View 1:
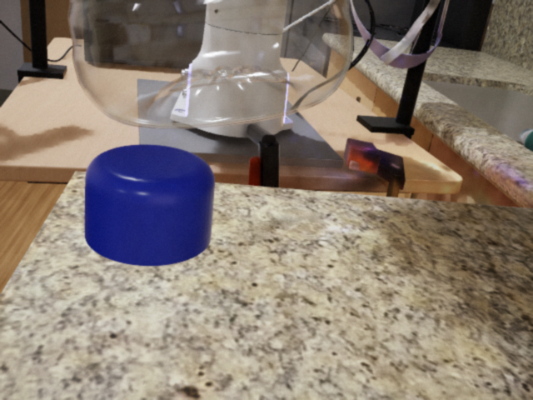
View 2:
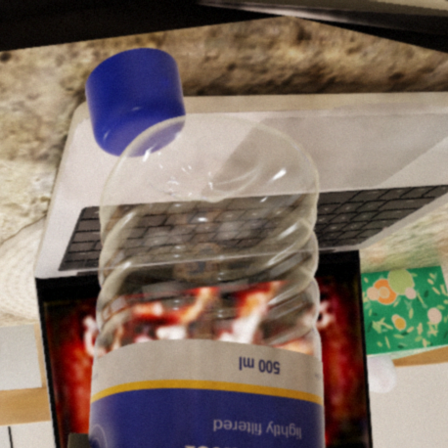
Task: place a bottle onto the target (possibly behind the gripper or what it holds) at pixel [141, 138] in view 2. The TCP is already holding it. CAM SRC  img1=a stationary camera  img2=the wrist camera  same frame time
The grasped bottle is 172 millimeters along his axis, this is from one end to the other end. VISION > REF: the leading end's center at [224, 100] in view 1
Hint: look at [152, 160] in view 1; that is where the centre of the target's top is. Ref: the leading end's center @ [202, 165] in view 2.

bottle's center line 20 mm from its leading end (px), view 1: [213, 14]
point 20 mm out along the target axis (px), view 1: [156, 76]
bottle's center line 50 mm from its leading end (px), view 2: [200, 316]
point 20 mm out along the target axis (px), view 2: [151, 195]
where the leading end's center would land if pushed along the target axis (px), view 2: [195, 124]
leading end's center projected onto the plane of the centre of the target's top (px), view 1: [218, 155]
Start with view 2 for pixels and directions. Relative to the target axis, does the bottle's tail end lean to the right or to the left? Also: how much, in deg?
left, 11°
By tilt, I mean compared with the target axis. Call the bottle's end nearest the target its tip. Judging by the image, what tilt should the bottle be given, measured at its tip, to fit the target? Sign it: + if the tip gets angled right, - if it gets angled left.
-11°
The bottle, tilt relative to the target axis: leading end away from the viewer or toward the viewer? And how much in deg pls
away, 7°
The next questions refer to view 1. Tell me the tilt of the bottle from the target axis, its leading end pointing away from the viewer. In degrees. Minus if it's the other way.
-1
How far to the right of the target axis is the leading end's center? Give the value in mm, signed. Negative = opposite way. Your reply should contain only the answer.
16.1
